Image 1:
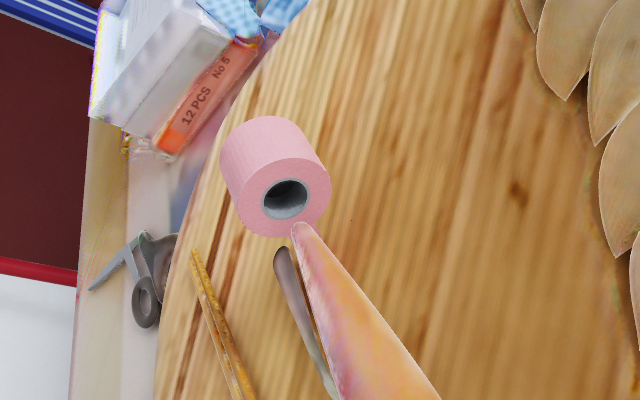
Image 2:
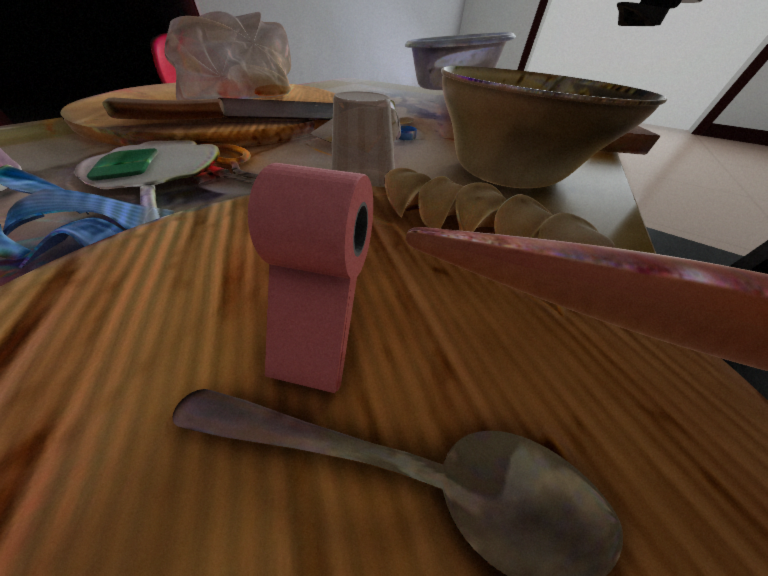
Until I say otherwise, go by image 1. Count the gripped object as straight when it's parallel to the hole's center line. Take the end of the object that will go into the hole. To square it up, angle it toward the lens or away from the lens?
Away from the lens
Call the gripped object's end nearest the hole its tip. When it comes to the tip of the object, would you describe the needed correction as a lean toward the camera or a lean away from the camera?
Away
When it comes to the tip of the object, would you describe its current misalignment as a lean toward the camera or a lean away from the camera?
Toward
